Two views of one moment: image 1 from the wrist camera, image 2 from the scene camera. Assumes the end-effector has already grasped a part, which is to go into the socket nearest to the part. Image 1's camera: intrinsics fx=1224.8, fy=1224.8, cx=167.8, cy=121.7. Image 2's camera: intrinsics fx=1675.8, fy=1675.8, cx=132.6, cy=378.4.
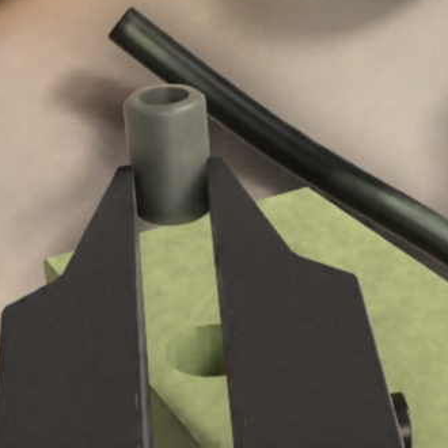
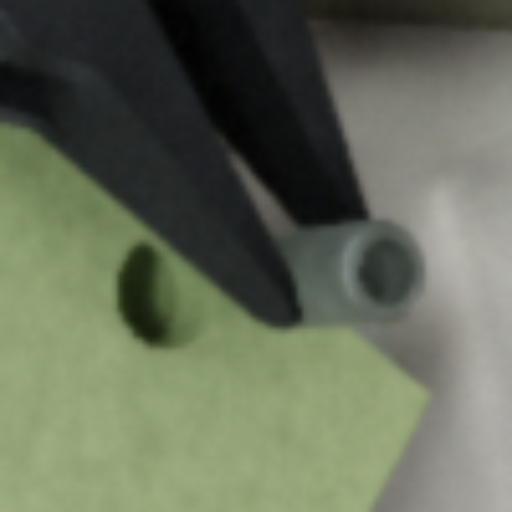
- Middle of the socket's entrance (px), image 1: x=212, y=349
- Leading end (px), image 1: x=174, y=210
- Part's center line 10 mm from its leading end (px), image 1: x=167, y=133
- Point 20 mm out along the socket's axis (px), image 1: x=201, y=204
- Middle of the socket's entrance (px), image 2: x=167, y=291
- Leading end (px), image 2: x=295, y=279
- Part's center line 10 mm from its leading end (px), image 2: x=356, y=275
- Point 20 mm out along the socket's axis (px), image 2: x=269, y=282
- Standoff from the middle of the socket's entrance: 18.7 mm
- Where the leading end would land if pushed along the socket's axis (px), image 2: x=198, y=288
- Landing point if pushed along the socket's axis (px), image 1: x=185, y=344
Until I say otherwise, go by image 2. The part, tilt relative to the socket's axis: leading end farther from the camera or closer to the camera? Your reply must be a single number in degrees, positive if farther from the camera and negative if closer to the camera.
-1
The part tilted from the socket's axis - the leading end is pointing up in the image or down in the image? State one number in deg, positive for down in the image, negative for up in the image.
-1
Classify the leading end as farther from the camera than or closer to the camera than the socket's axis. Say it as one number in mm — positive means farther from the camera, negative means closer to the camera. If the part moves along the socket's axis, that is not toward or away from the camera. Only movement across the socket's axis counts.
3.8
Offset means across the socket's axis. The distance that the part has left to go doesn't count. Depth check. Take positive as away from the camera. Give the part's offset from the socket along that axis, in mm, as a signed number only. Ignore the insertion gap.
+3.8
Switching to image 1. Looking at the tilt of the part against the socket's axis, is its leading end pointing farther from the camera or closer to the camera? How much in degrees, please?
Closer, 1°
